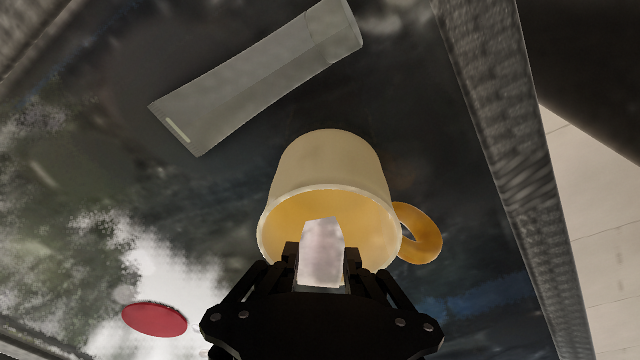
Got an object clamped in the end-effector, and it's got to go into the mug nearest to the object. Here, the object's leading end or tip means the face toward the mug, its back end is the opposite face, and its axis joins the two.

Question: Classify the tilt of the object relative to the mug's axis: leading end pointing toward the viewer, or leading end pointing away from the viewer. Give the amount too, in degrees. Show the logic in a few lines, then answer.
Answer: If it were straight, the object would be seen about 49° from end-on
It's seen about 42° from end-on
Its back end leans 49 - 42 = 7° toward the viewer, so its leading end points away from the viewer
Final answer: Away, 7°
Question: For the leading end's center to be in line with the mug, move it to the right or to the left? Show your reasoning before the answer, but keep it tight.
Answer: Leading end at x=322, y=246, mug at x=328, y=243
Gap along the axis ≈ 4.0 mm
Pushed straight in, it lands at x=322, y=241
Its miss has a component of 5.9 px to the left
Scale that way ≈ 1.57 px/mm
Offset = 5.9 / 1.57 = 3.8 mm
Final answer: Right
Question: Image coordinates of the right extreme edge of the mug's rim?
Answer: x=397, y=245
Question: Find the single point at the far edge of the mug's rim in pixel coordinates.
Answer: x=327, y=284
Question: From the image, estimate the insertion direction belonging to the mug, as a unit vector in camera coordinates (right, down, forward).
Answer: [0.03, -0.58, 0.81]
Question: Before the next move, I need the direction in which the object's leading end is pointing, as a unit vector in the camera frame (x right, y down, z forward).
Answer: [0.03, -0.48, 0.87]
